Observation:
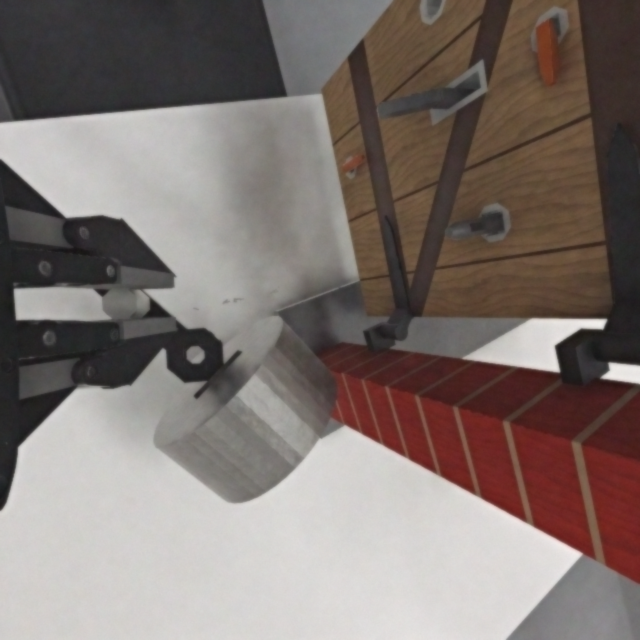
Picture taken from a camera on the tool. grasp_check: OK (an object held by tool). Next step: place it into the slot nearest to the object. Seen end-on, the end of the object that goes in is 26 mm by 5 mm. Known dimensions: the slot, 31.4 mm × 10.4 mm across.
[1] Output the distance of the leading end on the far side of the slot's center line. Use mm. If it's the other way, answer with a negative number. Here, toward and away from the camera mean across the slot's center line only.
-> -2
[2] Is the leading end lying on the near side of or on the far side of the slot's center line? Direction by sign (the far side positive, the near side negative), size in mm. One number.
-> -2
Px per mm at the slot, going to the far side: 0.5
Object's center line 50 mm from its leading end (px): [134, 302]
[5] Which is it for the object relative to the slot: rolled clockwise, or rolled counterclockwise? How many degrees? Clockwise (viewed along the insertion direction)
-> Clockwise, 11°
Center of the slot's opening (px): [218, 373]
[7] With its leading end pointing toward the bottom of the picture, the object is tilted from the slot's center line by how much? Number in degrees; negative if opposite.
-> -2
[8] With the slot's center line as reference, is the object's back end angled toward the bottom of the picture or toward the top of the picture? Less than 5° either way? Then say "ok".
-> ok
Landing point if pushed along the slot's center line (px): [218, 374]
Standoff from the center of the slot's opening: 2 mm
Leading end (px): [215, 372]
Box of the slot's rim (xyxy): [193, 350, 242, 400]
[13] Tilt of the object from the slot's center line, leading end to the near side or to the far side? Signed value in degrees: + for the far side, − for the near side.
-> -10
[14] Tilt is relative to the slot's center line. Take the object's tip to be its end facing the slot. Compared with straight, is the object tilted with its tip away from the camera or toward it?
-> It's tilted with its tip toward the camera.
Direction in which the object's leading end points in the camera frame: [0.71, 0.68, 0.18]
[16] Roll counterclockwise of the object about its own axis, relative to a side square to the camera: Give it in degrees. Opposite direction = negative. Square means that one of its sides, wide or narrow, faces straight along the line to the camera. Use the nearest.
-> -10
